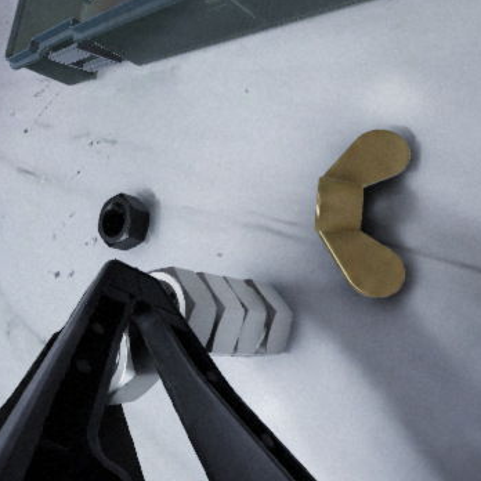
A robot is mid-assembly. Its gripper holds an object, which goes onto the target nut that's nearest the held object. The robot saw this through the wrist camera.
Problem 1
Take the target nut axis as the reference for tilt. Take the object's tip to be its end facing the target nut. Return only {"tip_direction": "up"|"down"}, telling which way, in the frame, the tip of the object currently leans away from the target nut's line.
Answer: {"tip_direction": "up"}
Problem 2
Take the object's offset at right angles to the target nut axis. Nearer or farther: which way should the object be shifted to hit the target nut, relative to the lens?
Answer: Farther
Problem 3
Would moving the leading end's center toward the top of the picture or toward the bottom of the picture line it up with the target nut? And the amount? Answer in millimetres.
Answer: up, 9.7 mm
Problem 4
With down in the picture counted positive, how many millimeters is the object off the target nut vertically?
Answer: 9.7 mm
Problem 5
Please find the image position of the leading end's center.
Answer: x=132, y=343
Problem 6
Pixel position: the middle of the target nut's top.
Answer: x=155, y=308
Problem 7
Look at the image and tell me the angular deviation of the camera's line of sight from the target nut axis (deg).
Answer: 44°
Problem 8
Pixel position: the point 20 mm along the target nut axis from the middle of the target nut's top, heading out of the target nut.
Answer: x=103, y=301
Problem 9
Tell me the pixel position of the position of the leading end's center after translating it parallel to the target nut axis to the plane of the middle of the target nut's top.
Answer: x=171, y=346
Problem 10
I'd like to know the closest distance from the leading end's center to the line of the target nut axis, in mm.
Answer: 11.7 mm
